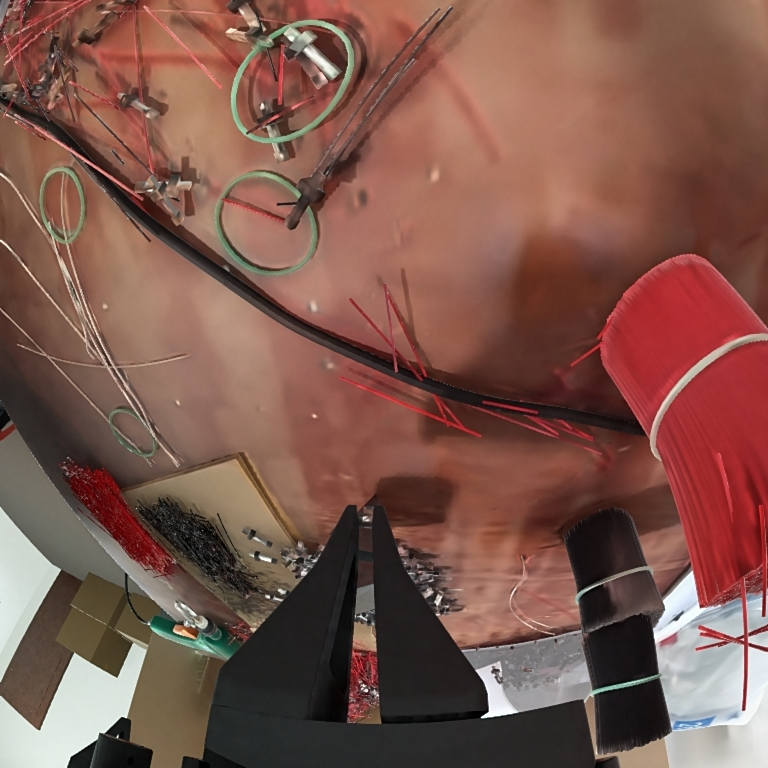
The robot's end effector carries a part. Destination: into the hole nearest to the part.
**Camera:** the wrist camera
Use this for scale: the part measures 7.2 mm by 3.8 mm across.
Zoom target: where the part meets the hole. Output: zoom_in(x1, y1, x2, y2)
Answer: zoom_in(310, 480, 430, 600)
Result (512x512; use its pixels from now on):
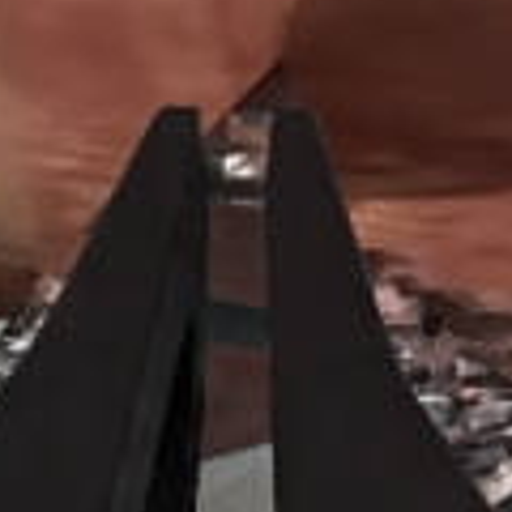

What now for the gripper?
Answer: Tilt the part's tail end 18° further from the camera, pivoting on its leading end. Twist it 10° clockwise, as seen from its tail end. Then slide it straight in.
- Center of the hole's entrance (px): [225, 322]
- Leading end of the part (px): [238, 197]
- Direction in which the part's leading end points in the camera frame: [-0.09, 0.60, 0.80]
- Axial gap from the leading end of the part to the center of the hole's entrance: 23 mm
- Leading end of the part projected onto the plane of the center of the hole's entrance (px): [223, 324]
